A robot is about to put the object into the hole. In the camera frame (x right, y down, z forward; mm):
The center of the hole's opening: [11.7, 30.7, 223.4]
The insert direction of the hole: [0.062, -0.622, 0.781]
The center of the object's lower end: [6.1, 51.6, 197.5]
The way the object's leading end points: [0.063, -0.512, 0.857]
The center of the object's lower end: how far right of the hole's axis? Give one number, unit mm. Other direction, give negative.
-3.6
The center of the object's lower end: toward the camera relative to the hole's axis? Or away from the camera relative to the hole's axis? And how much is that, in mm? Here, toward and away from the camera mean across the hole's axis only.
away, 0.2 mm
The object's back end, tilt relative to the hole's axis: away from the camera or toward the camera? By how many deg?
toward, 8°
